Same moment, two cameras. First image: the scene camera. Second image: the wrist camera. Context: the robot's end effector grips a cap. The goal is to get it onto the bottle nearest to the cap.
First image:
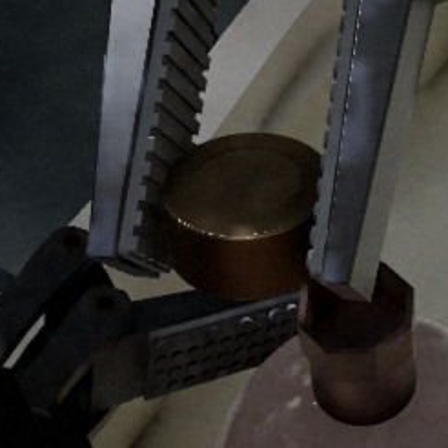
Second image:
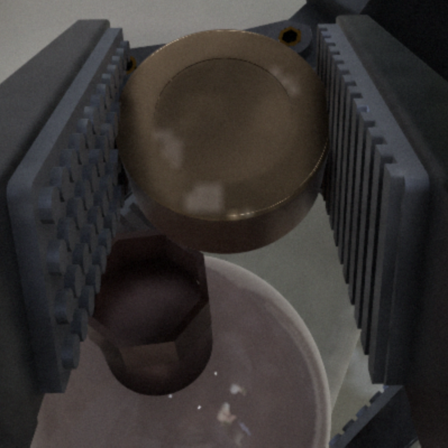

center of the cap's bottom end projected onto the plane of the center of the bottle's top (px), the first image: (270, 328)

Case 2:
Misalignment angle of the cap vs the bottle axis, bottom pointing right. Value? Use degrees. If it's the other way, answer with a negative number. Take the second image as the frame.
2

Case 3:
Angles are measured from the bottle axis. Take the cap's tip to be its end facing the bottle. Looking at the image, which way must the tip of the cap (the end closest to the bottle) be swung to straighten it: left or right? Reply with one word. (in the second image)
left
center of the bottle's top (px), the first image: (355, 306)
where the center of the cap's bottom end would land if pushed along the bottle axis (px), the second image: (230, 245)

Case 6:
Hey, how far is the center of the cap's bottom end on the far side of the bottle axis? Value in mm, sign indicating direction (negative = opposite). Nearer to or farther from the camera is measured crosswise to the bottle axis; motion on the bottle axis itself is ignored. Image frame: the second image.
4.8
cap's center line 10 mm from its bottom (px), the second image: (224, 132)
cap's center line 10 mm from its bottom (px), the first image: (248, 200)

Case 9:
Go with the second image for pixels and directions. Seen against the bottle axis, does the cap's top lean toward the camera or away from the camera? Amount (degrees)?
toward, 10°

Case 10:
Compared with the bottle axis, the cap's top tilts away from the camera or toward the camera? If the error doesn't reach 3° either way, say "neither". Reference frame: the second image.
toward
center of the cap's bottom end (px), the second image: (226, 163)

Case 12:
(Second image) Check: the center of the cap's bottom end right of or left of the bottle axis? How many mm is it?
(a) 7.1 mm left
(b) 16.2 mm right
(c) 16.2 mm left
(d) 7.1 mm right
b
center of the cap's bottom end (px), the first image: (253, 244)
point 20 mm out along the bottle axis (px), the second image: (127, 225)
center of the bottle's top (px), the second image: (143, 284)
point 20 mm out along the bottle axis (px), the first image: (348, 241)

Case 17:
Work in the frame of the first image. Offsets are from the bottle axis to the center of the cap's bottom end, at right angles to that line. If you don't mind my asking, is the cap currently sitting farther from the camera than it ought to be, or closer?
closer
